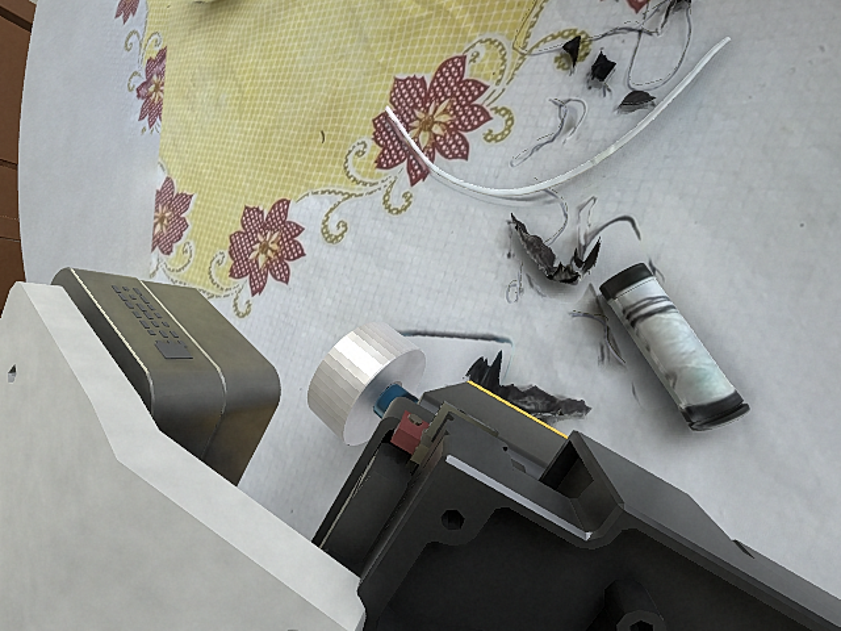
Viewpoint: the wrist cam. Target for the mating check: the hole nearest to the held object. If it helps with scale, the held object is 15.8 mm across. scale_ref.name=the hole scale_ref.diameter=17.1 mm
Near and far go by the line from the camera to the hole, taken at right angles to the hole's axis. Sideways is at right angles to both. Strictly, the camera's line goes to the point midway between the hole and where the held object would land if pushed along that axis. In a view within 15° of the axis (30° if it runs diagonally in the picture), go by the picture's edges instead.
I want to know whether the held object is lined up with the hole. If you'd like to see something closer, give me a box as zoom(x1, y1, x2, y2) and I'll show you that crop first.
zoom(310, 320, 450, 460)
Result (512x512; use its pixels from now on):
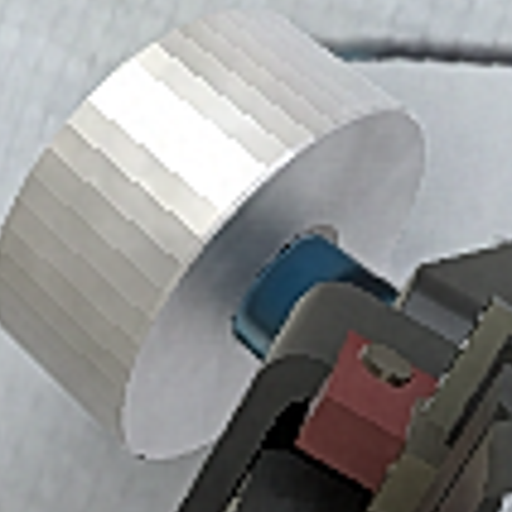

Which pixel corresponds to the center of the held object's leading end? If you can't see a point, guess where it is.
[281, 286]

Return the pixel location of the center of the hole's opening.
[286, 286]

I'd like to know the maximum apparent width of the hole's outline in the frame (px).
153 px

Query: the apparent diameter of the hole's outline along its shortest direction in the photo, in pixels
55 px

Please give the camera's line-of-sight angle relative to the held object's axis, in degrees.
68.2 deg

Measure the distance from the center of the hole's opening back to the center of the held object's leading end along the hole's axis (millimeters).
0.9 mm

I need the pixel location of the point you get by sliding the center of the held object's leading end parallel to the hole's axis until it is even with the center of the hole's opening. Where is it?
[275, 281]

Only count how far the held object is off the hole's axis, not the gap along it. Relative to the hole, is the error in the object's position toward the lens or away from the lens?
Toward the lens

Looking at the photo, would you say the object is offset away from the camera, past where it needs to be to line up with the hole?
No

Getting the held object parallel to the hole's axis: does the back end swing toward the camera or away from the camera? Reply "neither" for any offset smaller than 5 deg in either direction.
neither

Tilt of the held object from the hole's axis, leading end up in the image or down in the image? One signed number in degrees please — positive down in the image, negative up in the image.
-0.2
